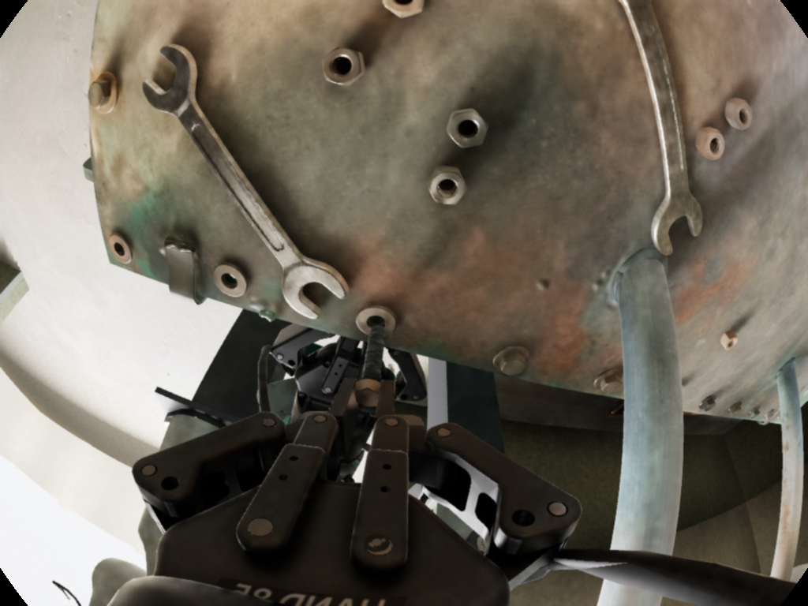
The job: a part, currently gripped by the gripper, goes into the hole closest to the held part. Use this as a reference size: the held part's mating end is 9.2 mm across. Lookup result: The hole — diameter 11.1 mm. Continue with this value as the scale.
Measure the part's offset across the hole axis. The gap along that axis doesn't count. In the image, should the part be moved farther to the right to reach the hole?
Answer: No
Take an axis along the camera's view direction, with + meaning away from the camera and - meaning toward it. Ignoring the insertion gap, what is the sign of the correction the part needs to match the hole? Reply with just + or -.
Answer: -
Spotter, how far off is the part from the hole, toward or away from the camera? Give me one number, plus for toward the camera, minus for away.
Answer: -3 mm
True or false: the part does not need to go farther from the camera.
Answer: True
